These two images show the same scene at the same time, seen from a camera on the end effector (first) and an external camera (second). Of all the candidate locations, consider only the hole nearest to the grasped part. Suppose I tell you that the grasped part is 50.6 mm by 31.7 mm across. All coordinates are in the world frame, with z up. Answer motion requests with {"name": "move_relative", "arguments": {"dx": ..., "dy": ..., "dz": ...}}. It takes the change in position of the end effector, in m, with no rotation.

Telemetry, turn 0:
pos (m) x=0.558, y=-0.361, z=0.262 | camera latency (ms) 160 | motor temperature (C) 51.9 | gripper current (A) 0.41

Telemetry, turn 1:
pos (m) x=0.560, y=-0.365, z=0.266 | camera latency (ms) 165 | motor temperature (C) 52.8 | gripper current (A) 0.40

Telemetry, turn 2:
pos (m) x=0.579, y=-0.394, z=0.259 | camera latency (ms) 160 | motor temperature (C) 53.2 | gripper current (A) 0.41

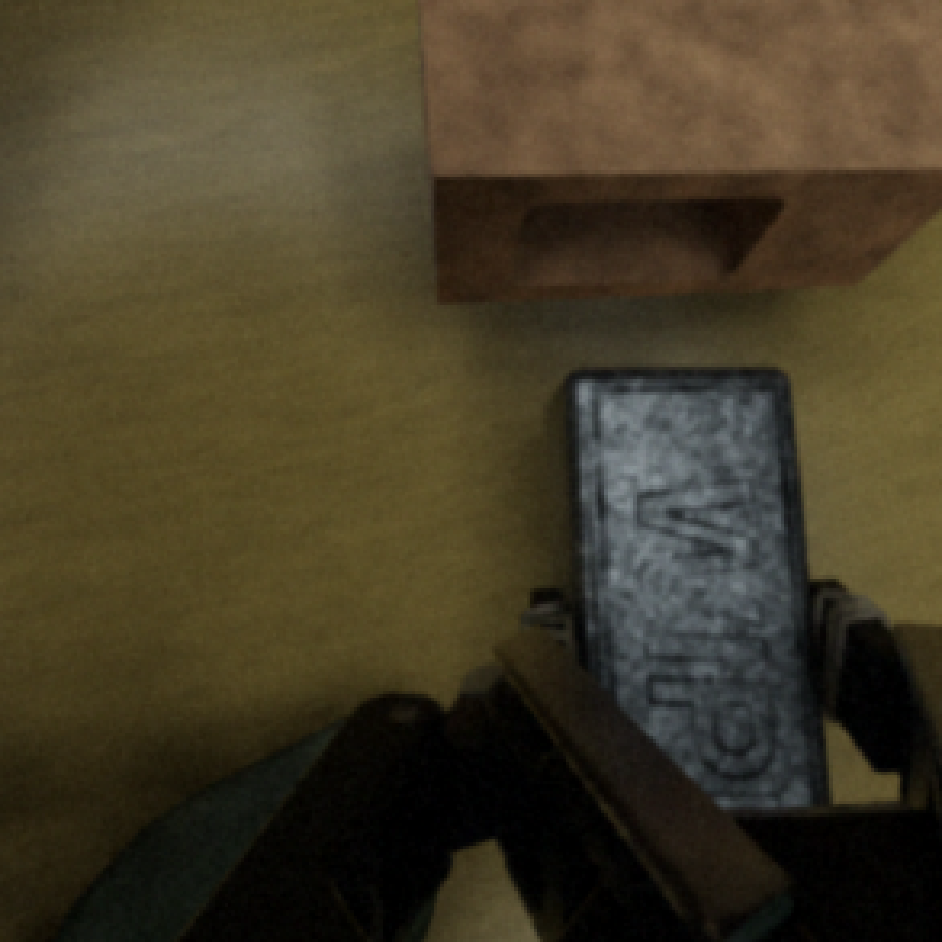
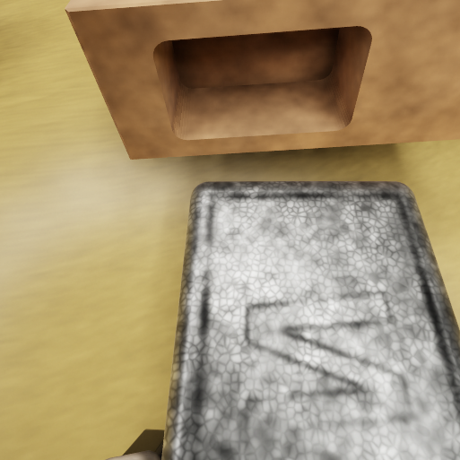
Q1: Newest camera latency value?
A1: 160 ms

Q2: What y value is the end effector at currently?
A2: -0.394 m
